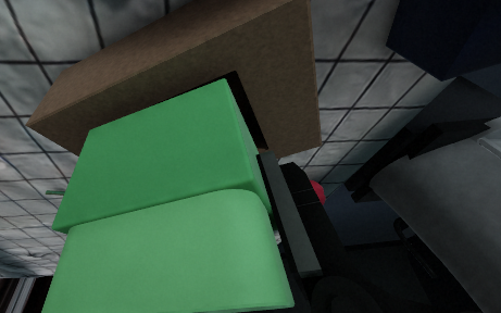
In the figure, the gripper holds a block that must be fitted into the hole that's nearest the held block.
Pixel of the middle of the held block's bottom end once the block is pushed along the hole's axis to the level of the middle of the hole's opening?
(184, 131)
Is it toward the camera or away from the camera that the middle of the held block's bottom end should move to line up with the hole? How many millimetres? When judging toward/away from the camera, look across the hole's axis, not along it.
away, 8 mm
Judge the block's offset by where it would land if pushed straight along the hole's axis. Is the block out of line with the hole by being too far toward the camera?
Yes
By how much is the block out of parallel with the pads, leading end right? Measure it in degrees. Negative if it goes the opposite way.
0
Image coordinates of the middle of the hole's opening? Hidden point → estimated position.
(196, 138)
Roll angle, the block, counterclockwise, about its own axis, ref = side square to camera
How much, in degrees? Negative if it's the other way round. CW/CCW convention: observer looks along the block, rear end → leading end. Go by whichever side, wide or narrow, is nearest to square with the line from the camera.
+25
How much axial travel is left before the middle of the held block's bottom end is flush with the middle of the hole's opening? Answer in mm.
9 mm
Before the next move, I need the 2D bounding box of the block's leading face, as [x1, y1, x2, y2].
[88, 76, 261, 185]
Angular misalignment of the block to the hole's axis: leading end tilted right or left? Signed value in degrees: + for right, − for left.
+1
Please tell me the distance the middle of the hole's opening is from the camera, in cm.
11.5 cm
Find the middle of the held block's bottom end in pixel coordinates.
(185, 145)
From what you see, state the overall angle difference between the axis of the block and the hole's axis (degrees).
1 deg
